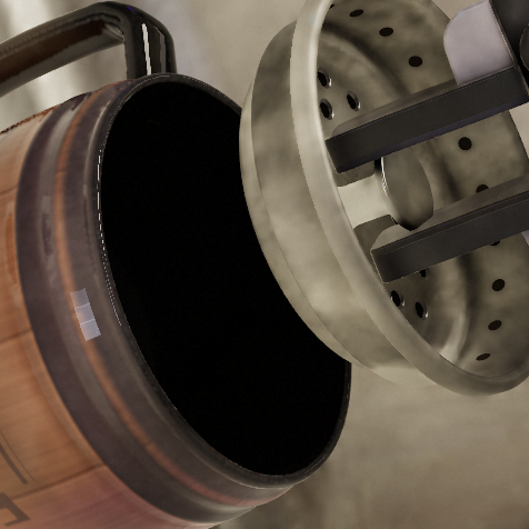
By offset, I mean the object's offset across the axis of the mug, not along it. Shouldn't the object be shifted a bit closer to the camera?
Yes
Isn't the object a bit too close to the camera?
No
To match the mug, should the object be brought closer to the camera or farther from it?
Closer
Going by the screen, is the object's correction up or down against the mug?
The correction is down on the screen.
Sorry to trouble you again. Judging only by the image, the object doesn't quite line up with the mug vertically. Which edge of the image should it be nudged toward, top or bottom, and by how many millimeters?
Bottom, 3.2 mm
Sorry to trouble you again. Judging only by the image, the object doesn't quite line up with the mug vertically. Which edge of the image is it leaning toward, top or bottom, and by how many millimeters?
Top, 3.2 mm
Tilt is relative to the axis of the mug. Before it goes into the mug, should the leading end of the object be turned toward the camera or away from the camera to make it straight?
toward
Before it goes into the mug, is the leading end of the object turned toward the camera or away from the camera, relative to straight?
away
